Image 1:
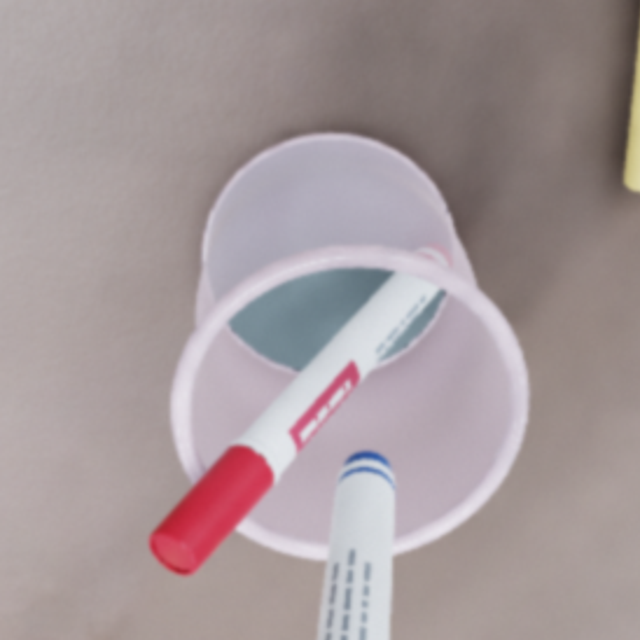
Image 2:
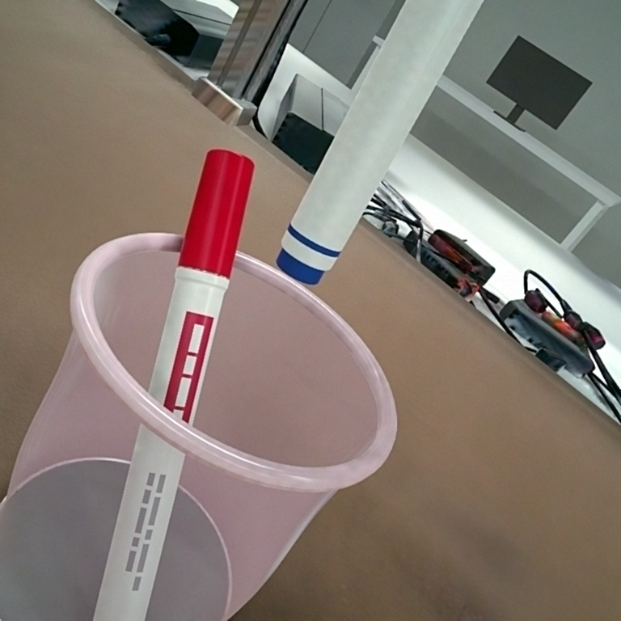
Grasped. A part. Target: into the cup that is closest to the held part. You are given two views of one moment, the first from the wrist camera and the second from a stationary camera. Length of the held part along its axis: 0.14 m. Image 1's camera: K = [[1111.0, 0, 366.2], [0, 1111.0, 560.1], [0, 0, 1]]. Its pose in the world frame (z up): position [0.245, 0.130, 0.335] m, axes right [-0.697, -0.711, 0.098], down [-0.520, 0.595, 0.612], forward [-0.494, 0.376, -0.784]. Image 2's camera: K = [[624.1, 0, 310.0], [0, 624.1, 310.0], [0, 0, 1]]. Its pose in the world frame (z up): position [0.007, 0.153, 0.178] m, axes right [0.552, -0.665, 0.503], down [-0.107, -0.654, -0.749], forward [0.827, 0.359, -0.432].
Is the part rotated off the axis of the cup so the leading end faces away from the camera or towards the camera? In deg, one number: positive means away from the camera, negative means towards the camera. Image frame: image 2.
-8
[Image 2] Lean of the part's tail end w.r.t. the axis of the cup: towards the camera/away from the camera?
Away
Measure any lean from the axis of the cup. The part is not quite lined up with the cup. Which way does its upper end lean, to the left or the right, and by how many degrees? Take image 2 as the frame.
To the left, 4°
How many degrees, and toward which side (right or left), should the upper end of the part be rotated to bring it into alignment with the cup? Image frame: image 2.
4° to the right
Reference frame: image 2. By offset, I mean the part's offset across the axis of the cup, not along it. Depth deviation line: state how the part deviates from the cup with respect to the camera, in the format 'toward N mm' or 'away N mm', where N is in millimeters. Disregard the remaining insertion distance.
toward 1 mm
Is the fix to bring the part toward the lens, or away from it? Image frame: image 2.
Away from the lens, 1 mm.
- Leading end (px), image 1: x=367, y=470
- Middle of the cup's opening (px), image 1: x=353, y=423
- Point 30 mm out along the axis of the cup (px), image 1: x=364, y=491
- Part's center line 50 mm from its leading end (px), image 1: x=355, y=614
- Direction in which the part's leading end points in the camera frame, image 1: [0.05, -0.63, 0.77]
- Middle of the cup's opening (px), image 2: x=253, y=336
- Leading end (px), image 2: x=296, y=272
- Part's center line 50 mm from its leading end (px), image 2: x=405, y=72
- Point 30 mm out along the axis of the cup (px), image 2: x=312, y=242
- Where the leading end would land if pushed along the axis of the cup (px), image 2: x=253, y=339
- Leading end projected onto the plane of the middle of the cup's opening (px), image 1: x=358, y=422
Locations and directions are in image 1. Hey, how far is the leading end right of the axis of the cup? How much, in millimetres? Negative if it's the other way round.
1
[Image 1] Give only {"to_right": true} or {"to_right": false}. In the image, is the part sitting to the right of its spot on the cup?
{"to_right": true}
